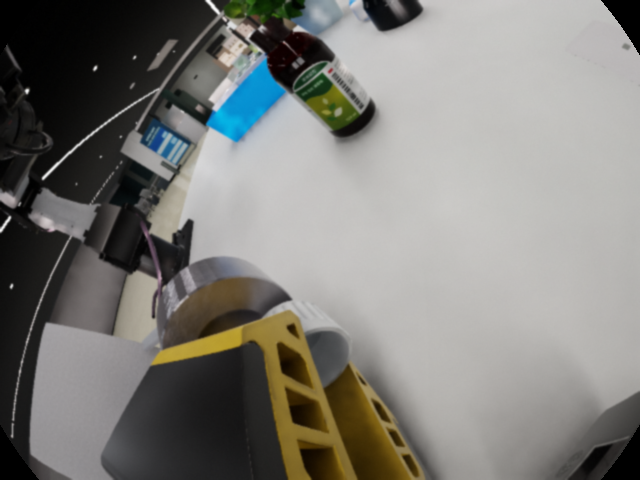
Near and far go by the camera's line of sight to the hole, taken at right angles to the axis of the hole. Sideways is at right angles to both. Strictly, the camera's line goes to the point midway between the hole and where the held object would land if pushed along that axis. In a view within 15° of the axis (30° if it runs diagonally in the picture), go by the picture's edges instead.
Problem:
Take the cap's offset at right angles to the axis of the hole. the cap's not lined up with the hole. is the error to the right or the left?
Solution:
to the right
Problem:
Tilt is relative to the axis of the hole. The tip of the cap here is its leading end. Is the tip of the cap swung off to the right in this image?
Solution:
Yes.
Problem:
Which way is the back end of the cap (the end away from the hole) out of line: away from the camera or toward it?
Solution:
Toward it
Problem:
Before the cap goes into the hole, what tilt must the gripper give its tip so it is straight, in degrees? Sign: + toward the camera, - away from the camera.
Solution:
+4.8°
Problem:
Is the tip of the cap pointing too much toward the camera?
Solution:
No
